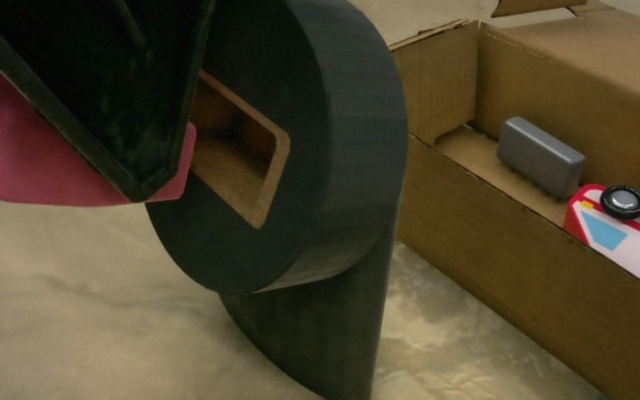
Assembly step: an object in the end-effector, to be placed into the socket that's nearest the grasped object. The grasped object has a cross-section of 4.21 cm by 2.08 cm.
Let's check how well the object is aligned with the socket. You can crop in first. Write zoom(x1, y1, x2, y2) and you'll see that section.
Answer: zoom(0, 0, 380, 380)
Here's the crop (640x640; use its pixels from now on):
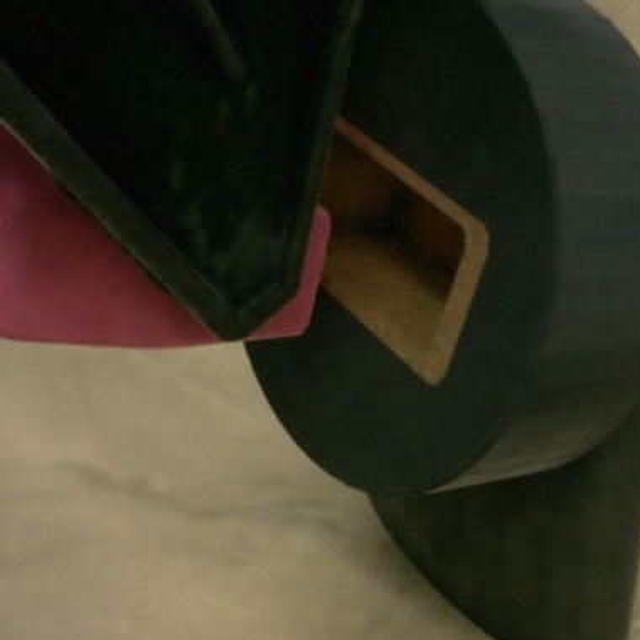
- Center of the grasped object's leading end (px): (252, 216)
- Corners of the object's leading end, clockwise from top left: (201, 105), (338, 214), (309, 338), (181, 218)
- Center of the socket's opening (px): (365, 231)
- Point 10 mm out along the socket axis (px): (310, 230)
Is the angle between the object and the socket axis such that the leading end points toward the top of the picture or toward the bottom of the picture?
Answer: Up
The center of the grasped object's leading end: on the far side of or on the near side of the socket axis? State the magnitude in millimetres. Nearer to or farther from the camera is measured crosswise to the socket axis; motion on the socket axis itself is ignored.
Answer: Far side, 14.3 mm
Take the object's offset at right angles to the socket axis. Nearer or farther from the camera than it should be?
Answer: farther
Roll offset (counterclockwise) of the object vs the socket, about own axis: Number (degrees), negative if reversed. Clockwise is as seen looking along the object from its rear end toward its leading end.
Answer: 1.7
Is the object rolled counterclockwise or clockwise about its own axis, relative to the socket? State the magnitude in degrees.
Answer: Counterclockwise, 1.7°
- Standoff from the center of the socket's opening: 10.7 mm
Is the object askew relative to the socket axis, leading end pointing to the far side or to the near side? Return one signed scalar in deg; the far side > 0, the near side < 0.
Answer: -1.7
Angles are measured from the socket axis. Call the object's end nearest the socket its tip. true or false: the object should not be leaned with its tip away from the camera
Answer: false
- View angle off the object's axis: 59.5°
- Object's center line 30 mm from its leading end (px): (60, 221)
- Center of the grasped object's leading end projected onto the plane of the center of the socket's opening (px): (310, 217)
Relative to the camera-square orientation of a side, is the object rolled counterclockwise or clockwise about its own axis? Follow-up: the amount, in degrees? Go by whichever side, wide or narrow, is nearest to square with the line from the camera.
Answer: Clockwise, 25.8°
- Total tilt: 2.6°
